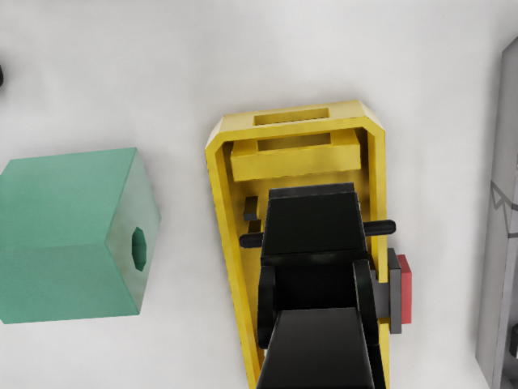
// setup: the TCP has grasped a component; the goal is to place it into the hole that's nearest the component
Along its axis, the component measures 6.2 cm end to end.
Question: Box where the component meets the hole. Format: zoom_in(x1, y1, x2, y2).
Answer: zoom_in(130, 140, 310, 320)
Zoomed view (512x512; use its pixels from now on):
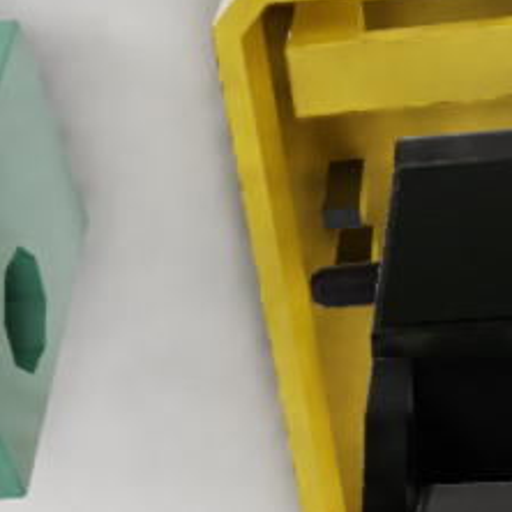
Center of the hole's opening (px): [25, 310]
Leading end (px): [311, 289]
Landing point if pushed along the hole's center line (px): [20, 312]
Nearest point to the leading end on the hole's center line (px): [313, 286]
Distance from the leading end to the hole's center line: 2.4 mm
